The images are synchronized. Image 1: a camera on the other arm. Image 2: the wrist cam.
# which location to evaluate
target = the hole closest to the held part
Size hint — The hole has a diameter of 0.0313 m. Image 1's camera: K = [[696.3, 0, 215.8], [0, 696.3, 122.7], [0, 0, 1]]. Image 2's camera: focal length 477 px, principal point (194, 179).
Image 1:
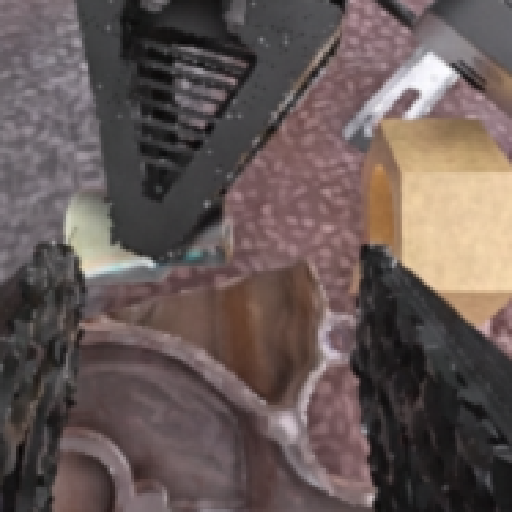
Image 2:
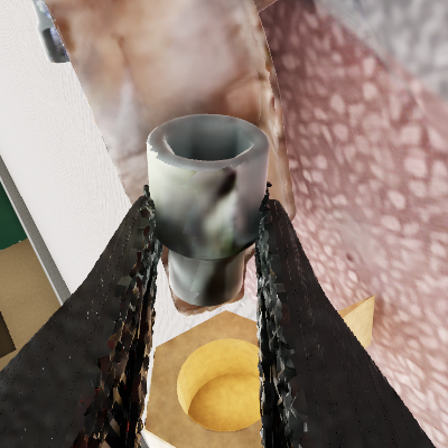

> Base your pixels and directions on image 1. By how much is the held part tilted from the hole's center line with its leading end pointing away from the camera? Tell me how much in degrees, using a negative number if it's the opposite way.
-9.1
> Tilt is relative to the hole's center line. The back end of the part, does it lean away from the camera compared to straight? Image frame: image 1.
Yes
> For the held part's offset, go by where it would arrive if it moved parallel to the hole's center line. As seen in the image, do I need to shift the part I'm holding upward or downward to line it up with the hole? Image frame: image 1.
upward
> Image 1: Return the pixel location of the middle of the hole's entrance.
(380, 221)
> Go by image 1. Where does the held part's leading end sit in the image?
(227, 230)
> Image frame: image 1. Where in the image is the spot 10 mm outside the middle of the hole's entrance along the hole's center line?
(344, 221)
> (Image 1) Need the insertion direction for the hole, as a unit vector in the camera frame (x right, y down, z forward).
[1.00, 0.00, -0.01]
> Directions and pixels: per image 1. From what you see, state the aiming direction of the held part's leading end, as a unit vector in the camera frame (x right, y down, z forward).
[0.99, -0.06, -0.16]
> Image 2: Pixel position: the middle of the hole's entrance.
(226, 381)
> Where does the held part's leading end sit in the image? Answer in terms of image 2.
(205, 280)
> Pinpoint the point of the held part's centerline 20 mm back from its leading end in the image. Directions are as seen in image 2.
(206, 220)
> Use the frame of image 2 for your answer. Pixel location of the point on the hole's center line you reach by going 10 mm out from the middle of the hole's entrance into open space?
(222, 361)
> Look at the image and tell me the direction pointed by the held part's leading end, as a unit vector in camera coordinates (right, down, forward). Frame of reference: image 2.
[0.00, 0.85, 0.53]
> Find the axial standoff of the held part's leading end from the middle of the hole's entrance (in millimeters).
43 mm
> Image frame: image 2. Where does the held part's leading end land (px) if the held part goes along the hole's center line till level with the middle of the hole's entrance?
(225, 374)
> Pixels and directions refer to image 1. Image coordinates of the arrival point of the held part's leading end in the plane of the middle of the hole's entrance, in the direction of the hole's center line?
(380, 230)
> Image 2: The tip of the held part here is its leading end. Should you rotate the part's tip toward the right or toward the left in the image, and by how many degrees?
Toward the right, 9.2°
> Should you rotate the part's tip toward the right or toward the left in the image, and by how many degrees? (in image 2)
Toward the right, 9.2°
